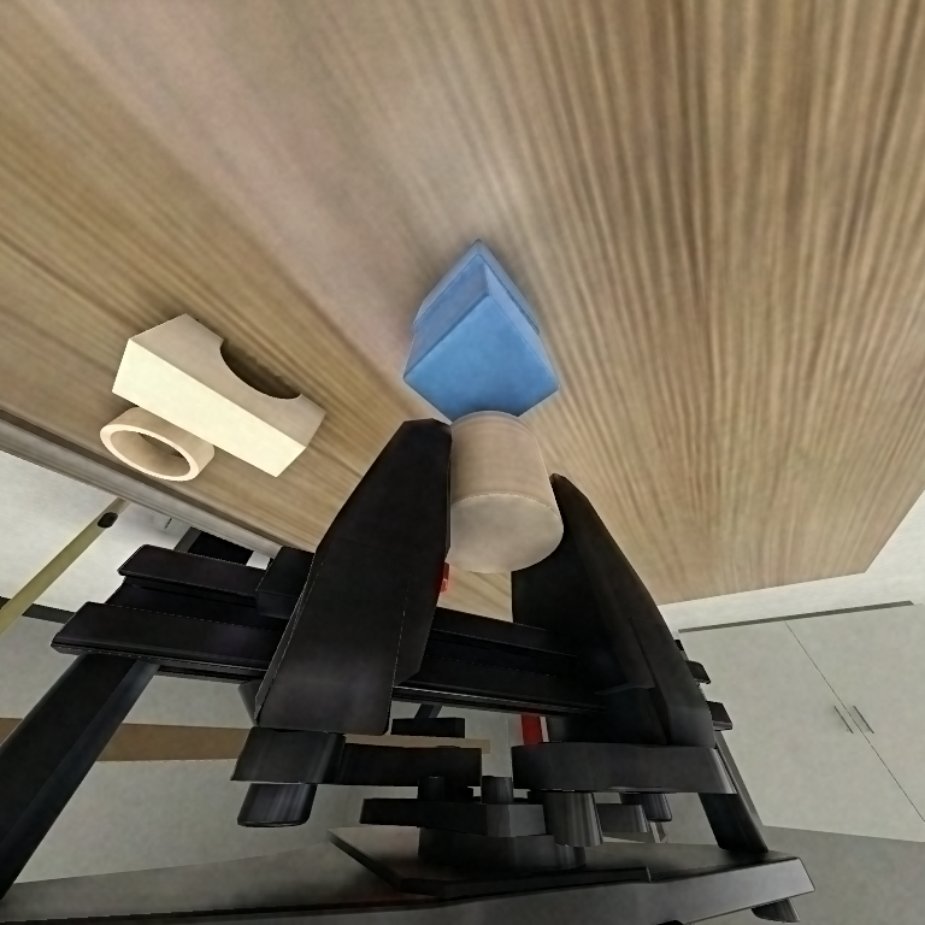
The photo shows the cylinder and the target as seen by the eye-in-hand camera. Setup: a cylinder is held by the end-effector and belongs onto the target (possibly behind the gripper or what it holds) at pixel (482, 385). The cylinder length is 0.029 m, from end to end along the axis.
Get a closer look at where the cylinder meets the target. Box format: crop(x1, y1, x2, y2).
crop(260, 130, 700, 570)
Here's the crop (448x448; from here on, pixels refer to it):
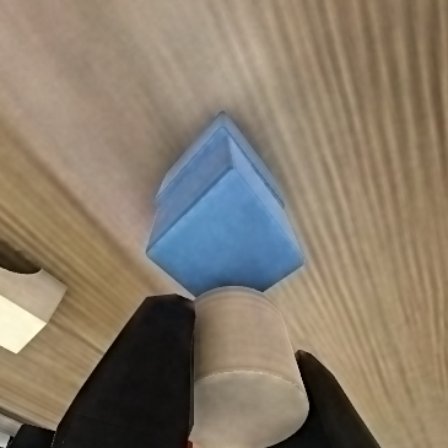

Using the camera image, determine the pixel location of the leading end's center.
(230, 328)

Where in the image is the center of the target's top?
(226, 259)

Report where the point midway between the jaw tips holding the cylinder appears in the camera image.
(227, 353)

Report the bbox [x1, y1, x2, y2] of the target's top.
[141, 165, 309, 322]

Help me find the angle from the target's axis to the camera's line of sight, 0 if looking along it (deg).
31°

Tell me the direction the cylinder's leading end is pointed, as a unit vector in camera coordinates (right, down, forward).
[0.01, -0.66, 0.76]

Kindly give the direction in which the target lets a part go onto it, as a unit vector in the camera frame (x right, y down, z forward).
[0.02, -0.71, 0.70]

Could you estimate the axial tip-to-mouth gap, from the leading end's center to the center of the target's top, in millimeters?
3.9 mm

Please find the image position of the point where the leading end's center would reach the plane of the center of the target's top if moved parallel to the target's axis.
(230, 319)

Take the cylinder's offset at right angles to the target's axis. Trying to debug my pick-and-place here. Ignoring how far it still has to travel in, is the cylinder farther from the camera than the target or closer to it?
Farther

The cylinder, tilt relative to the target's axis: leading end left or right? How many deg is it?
Left, 1°

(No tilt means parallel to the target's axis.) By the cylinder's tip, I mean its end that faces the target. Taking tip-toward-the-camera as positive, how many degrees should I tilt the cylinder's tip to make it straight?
5 degrees

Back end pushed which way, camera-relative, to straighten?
Away from the camera.
